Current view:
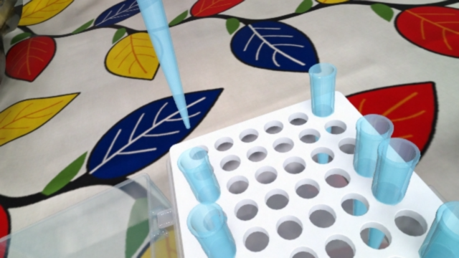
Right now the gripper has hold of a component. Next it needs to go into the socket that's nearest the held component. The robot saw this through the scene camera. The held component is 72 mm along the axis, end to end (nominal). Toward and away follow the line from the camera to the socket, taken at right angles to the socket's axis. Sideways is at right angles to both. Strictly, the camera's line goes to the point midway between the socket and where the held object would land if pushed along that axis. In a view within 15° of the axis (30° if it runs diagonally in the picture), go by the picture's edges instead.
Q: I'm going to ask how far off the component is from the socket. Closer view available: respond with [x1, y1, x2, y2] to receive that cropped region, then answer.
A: [110, 60, 240, 190]
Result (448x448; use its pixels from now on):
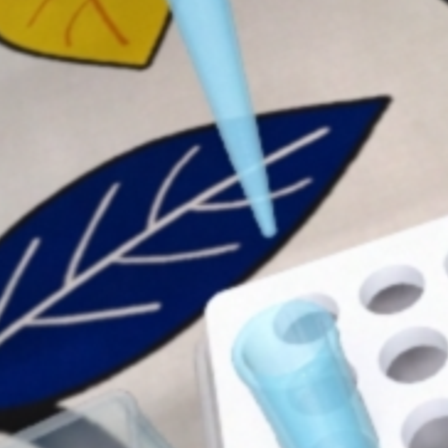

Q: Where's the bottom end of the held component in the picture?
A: [269, 232]

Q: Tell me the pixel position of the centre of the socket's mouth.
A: [305, 316]

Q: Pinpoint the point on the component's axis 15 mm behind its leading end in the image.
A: [233, 112]

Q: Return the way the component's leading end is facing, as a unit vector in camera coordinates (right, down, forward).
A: [0.17, 0.80, 0.58]

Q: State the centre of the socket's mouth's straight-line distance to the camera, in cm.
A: 12.0 cm

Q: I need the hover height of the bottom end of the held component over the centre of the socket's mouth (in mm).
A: 13

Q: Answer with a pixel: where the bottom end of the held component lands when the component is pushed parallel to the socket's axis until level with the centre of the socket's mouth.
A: [302, 307]

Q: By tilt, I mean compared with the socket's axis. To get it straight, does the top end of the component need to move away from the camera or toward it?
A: Toward

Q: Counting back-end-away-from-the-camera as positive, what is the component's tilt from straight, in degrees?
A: 7.5 degrees
